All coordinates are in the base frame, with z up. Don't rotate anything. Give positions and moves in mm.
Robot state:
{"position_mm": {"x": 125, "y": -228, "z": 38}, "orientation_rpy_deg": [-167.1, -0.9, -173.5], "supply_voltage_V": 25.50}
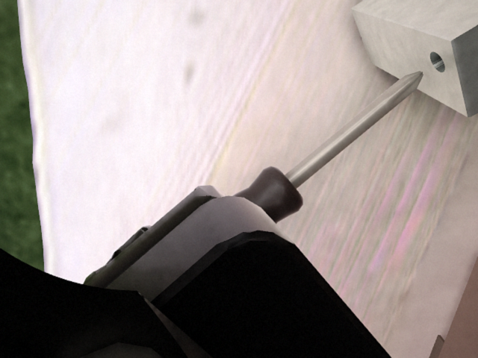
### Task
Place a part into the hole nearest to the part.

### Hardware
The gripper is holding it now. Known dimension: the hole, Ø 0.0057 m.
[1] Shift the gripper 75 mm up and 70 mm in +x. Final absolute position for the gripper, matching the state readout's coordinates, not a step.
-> {"x": 195, "y": -228, "z": 113}
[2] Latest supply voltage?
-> 25.50 V
